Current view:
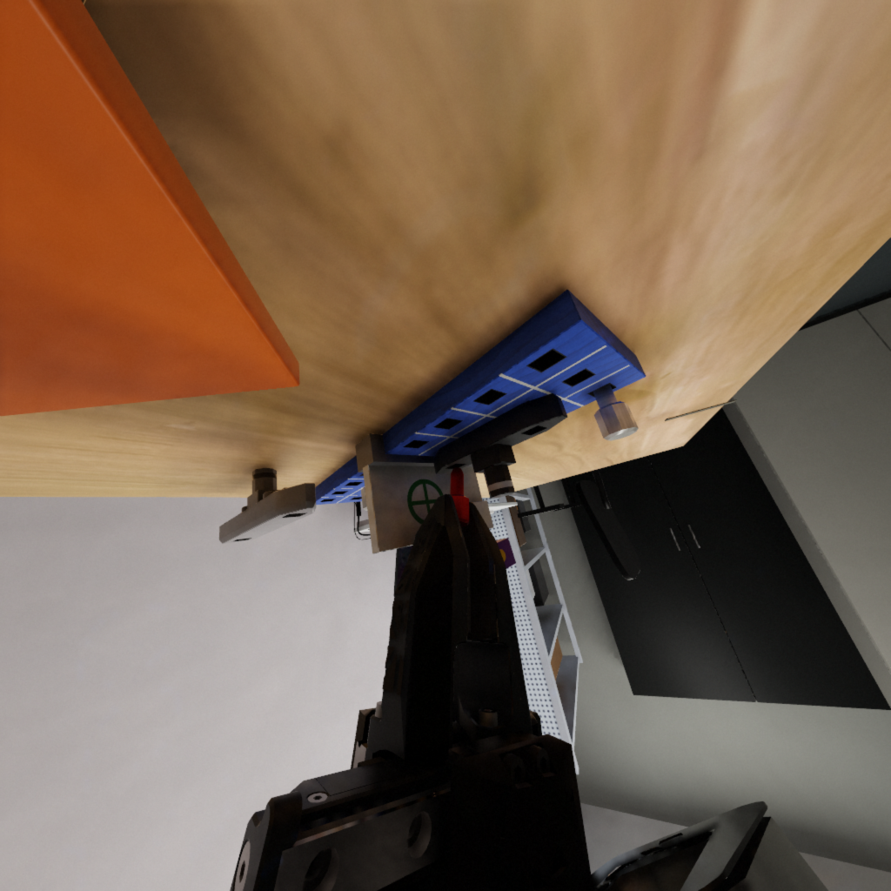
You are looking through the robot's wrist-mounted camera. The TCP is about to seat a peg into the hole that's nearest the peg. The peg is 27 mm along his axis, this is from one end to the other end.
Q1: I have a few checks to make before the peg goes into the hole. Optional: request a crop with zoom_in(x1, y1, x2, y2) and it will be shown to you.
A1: zoom_in(420, 440, 520, 540)
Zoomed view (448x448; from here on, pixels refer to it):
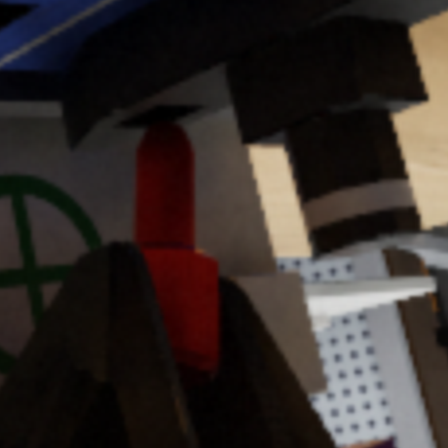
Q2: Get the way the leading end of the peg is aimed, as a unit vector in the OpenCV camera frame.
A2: [0.03, -0.84, 0.54]
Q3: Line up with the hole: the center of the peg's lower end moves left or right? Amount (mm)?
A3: Left, 0.4 mm
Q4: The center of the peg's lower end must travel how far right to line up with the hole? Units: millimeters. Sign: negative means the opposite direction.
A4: -0.4
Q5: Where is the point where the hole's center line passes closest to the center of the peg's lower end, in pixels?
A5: [162, 130]
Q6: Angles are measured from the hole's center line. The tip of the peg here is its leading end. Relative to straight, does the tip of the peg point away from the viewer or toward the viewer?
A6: away
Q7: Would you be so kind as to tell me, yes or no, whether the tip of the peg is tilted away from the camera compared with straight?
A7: Yes
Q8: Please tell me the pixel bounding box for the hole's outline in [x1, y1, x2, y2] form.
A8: [110, 104, 207, 127]
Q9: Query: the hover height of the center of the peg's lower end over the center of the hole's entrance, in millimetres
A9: 1.6 mm
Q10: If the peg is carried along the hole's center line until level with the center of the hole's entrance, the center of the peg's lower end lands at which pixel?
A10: [162, 114]
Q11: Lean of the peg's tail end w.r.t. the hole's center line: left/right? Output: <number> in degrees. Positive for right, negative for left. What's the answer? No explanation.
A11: -12
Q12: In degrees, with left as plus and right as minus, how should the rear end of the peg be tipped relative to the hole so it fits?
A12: -12°
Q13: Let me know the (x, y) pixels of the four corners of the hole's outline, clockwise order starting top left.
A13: [110, 126], [159, 104], [207, 106], [159, 127]
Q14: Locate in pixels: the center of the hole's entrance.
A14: [159, 116]
